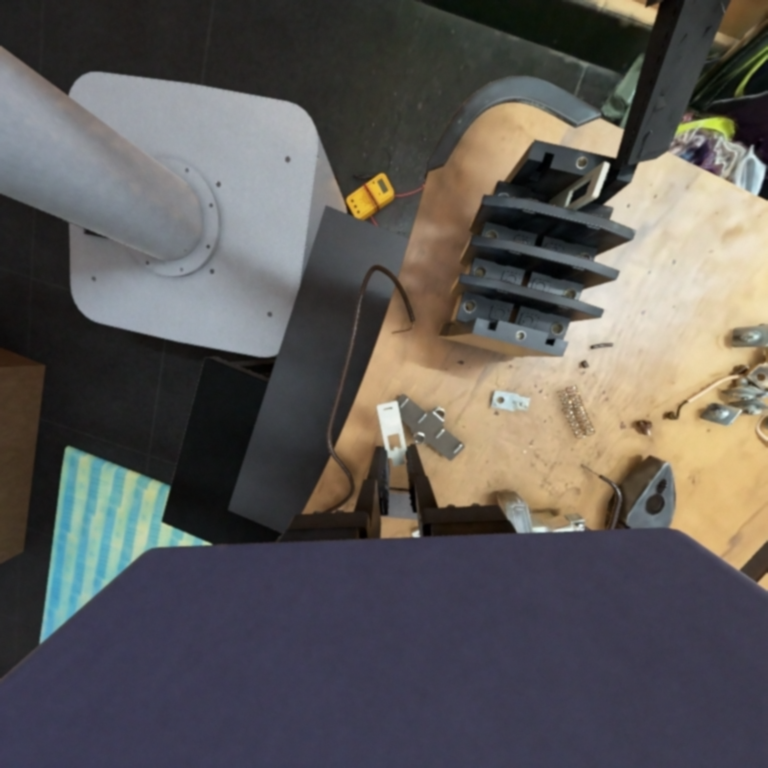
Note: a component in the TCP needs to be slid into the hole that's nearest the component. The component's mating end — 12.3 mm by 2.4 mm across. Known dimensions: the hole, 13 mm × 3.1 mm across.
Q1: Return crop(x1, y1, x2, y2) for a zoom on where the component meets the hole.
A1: crop(360, 380, 500, 520)
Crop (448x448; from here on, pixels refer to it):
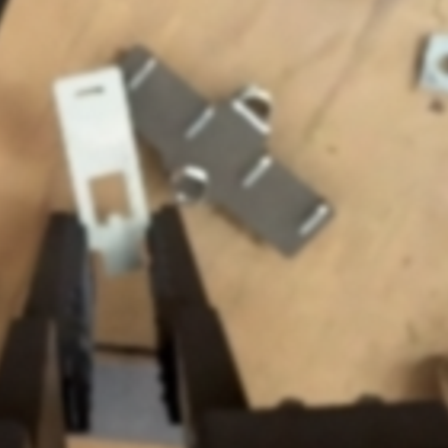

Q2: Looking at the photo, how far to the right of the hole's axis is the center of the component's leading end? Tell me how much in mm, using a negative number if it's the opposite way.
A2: -1

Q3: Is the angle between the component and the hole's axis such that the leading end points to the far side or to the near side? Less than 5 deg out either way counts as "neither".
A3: neither

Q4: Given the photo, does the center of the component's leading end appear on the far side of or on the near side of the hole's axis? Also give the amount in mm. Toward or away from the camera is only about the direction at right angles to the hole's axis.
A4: 5 mm to the far side

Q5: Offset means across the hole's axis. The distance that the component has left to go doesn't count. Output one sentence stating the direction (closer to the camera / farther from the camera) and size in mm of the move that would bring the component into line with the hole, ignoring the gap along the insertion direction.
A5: Move it 5 mm closer to the camera.

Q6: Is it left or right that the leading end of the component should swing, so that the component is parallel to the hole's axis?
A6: Left

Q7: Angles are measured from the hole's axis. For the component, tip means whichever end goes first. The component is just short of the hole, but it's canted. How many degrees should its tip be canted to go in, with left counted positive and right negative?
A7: +13.5°

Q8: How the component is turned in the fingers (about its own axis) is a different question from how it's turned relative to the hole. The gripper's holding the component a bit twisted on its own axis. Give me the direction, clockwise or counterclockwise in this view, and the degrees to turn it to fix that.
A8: Clockwise, 10.0°

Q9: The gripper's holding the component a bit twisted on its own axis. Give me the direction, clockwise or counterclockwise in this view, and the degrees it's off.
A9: Counterclockwise, 10.0°

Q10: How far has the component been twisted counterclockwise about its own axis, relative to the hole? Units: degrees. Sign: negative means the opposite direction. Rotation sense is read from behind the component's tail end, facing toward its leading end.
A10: 11.4
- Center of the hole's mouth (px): (123, 349)
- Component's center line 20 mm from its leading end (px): (104, 172)
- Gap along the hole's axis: 13 mm
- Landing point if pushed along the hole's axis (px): (120, 332)
